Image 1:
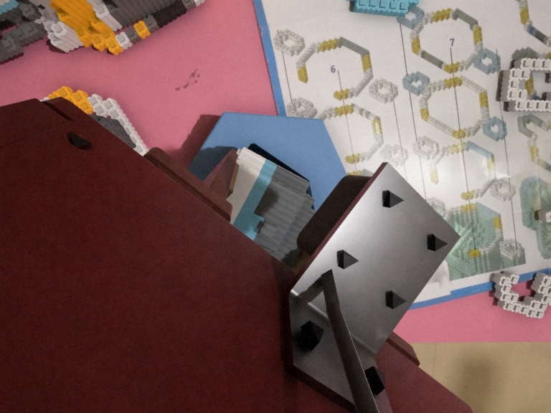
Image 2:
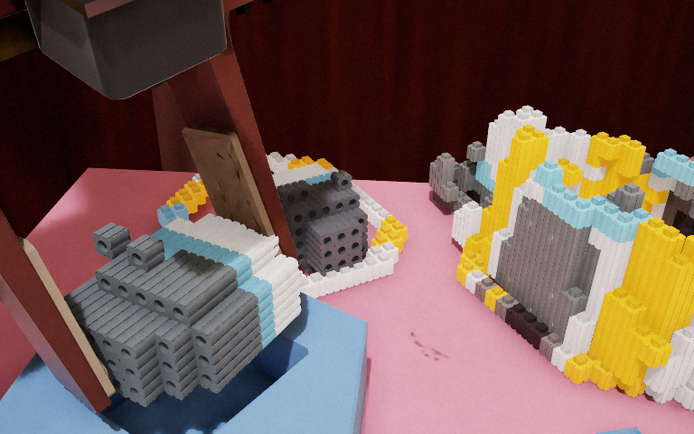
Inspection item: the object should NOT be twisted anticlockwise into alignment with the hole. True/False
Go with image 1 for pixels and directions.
True

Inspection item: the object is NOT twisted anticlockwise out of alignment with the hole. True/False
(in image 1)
False

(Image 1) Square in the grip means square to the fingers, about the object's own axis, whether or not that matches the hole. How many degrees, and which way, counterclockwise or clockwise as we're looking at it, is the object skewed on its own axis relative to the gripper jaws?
13.1 degrees counterclockwise

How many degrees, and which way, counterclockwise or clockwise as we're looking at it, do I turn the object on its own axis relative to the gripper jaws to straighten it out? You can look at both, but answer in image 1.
13.1 degrees clockwise

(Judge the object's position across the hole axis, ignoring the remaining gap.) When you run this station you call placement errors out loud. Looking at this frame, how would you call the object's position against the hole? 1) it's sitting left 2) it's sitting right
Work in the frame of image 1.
1
